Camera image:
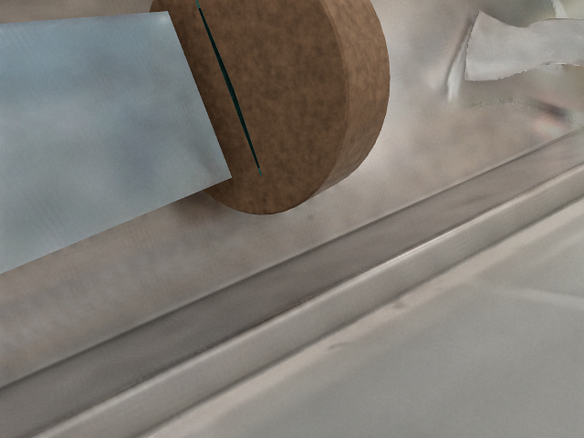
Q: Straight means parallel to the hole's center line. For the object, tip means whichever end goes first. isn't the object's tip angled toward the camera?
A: yes
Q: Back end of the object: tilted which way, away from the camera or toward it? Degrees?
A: Away from the camera, 4°
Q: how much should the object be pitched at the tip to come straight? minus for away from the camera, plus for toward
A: -4°
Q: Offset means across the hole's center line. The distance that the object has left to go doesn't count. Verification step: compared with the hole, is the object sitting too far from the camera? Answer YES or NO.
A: YES
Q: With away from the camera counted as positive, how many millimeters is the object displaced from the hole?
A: 1.9 mm
